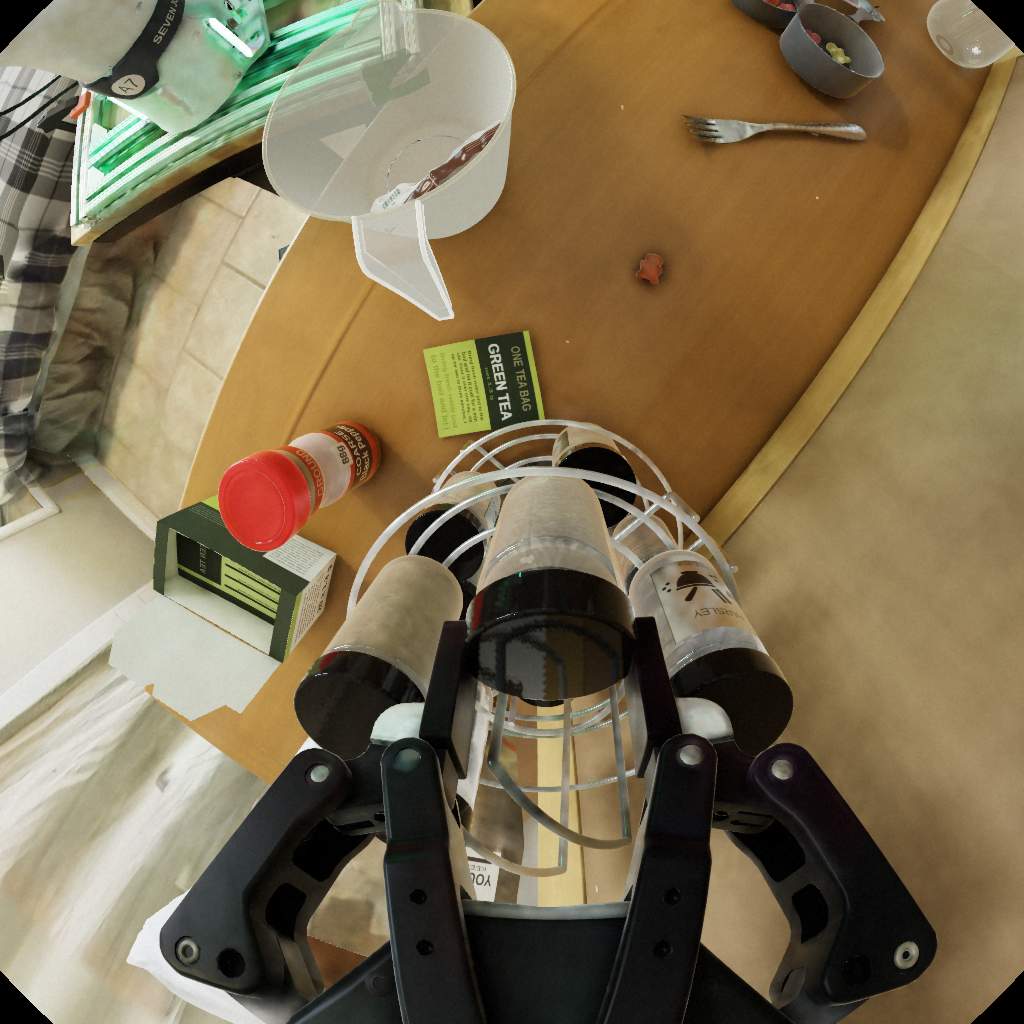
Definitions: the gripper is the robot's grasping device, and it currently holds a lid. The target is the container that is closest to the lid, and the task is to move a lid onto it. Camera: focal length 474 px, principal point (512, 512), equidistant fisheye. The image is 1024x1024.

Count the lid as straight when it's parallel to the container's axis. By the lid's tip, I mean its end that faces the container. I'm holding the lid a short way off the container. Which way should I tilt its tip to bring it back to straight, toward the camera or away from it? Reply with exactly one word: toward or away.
away
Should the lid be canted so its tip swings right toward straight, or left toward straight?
Right
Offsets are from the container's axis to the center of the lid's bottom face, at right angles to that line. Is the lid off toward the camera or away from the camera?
toward the camera
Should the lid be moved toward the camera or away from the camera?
away from the camera
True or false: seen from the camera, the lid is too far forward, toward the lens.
True
